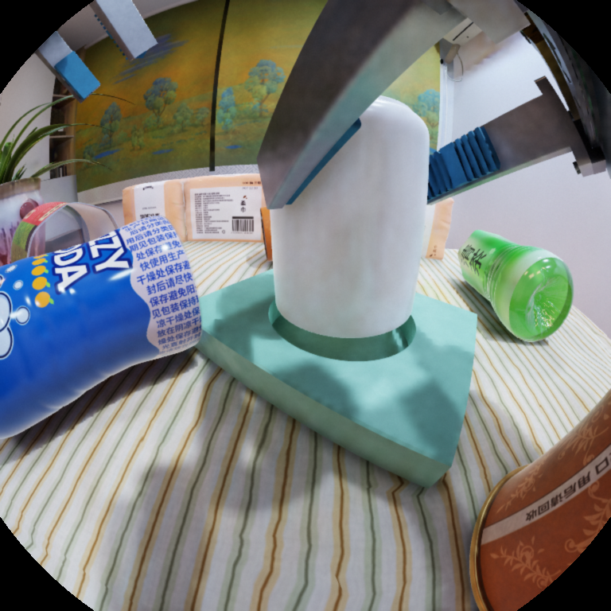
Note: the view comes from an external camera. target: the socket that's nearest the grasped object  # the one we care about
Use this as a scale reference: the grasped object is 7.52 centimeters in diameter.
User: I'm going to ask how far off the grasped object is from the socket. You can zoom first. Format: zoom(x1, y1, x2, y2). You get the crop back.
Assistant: zoom(170, 90, 500, 420)
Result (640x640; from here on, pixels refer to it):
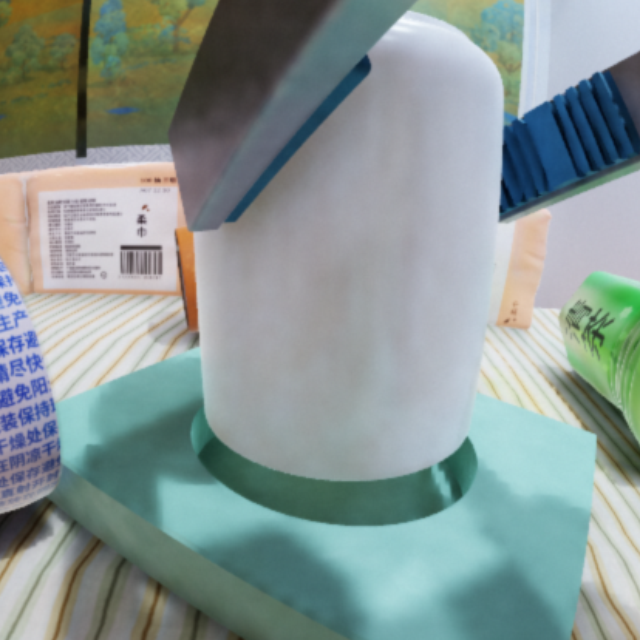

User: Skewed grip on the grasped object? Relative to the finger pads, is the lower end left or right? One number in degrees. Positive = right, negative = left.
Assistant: 1

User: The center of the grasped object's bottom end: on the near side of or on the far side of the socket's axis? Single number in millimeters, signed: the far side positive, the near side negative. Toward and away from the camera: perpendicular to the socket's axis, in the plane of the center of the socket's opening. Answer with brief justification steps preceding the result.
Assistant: Lower end at (338, 402), socket at (336, 431)
Gap along the axis ≈ 3.7 mm
Pushed straight in, it lands at (336, 414)
Its miss has a component of 17.1 px to the far side
Scale that way ≈ 1.69 px/mm
Offset = 17.1 / 1.69 = 10.1 mm
So: 10.1

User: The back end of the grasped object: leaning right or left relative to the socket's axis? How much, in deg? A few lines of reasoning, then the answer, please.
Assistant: Lower end at (338, 402)
50 mm back along its center line: (345, 224)
If it were straight, that would be at (360, 224)
The difference has a component of 14.6 px left
At about 4.03 px/mm, that's 14.6 / 4.03 = 3.6 mm
Its back end leans asin(3.6 / 50) = 4° that way, so its lower end points right
So: 4 degrees left

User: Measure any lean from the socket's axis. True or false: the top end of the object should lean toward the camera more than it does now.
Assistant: False

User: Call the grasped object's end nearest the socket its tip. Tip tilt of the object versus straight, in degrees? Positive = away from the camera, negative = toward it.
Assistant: +2°
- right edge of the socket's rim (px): (475, 451)
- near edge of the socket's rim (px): (323, 523)
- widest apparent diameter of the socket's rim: 288 px
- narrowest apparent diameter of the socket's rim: 147 px
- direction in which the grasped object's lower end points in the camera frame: [0.02, 0.87, 0.50]
